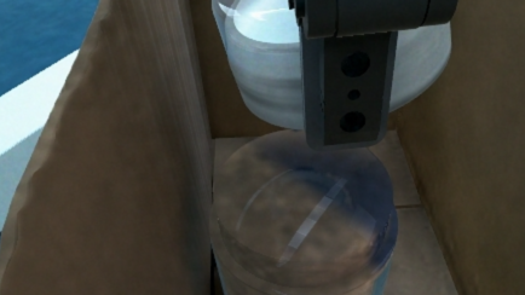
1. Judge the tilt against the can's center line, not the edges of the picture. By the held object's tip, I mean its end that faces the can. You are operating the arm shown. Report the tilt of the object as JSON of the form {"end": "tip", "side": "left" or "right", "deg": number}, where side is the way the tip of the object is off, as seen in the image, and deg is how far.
{"end": "tip", "side": "right", "deg": 15}
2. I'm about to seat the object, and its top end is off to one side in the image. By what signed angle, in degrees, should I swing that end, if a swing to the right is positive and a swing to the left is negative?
15°
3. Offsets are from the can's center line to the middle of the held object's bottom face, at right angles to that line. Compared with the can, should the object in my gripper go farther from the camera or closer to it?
It should go closer to the camera.
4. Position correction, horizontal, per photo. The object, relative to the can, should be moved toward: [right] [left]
Left
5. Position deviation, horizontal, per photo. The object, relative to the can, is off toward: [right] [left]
Right
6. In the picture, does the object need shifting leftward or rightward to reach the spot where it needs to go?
It needs shifting leftward.
